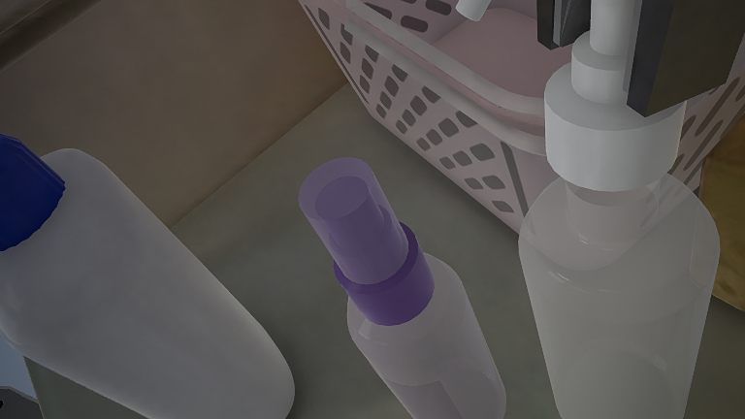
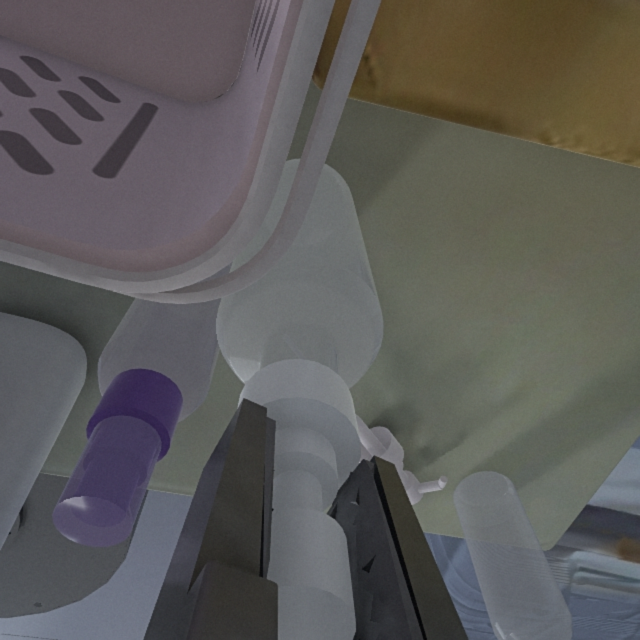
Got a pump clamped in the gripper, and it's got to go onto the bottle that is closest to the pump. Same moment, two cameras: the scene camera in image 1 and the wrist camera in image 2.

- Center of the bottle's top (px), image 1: (612, 208)
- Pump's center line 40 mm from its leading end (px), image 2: (288, 566)
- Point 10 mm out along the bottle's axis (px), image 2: (299, 384)
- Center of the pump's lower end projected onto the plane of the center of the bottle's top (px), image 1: (610, 206)
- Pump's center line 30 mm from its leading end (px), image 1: (612, 19)
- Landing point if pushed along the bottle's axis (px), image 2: (297, 357)
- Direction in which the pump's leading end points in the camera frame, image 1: [0.26, 0.67, 0.69]
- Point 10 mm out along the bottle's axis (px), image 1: (611, 181)
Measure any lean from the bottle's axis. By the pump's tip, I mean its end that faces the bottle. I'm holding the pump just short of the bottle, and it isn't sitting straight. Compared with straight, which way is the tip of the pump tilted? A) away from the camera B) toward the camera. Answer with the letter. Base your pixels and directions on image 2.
A
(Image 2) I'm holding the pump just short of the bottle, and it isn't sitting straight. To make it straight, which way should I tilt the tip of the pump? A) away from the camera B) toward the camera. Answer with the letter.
B
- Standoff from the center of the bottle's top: 19 mm
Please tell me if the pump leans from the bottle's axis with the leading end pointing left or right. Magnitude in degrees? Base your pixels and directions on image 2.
Right, 1°
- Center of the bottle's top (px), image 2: (299, 359)
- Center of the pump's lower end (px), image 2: (296, 408)
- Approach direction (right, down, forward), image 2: [-0.02, -0.51, 0.86]
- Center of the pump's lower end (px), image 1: (609, 150)
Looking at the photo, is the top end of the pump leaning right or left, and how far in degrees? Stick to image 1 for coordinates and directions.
Right, 2°
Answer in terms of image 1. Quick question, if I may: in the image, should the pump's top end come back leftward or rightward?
It should come back 2° leftward.
